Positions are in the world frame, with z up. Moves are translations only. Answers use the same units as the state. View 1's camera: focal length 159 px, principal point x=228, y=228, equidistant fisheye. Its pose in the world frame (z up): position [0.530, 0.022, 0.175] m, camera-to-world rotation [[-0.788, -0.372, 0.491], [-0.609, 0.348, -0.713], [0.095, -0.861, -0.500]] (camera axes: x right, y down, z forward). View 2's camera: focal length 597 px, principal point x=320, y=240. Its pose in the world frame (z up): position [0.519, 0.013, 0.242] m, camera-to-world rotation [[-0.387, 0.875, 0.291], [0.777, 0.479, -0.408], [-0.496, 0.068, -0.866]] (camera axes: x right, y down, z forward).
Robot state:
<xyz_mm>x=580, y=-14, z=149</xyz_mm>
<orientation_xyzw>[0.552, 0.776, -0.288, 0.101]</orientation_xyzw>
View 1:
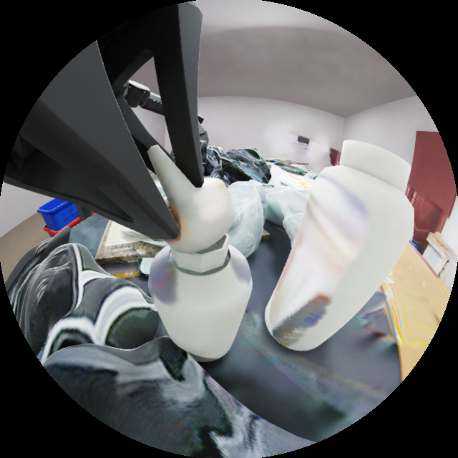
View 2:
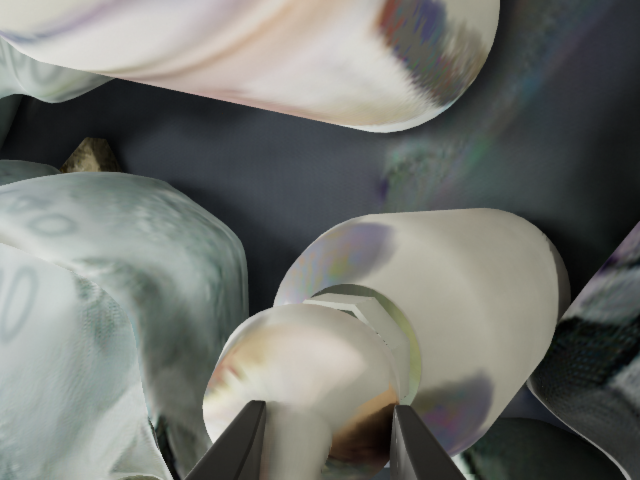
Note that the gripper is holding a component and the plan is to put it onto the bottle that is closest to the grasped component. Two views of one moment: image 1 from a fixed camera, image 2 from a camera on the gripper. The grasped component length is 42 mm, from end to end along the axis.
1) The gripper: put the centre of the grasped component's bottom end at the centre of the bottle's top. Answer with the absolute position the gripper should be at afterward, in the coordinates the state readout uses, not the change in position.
x=580, y=-14, z=140
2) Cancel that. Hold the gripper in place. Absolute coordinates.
x=580, y=-14, z=149
